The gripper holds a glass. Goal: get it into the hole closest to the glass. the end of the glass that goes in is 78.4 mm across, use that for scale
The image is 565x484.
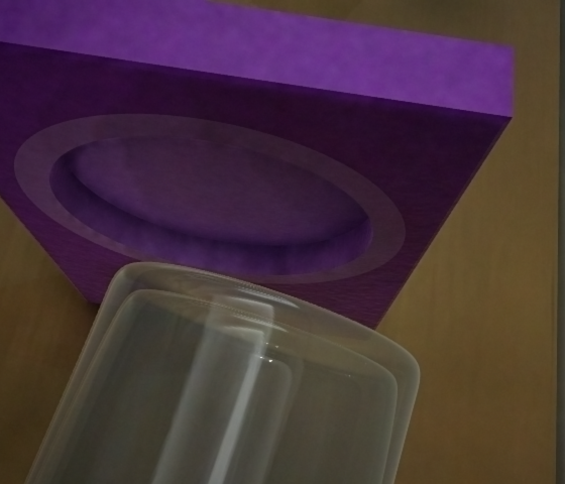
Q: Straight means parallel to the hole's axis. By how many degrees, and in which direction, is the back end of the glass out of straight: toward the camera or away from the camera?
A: 8°, away from the camera

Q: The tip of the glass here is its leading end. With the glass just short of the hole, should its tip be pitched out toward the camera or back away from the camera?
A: Back away from the camera

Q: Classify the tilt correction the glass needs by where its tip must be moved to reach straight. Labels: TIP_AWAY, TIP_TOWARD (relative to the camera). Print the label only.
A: TIP_AWAY

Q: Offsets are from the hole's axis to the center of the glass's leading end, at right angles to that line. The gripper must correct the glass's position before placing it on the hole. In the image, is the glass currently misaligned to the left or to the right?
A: To the right

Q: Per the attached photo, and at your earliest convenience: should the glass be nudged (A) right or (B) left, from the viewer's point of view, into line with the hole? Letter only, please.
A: B

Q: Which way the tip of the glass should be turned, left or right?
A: It should be turned to the left.

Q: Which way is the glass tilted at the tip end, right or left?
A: Right

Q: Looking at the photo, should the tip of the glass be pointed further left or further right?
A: It should be pointed further left.
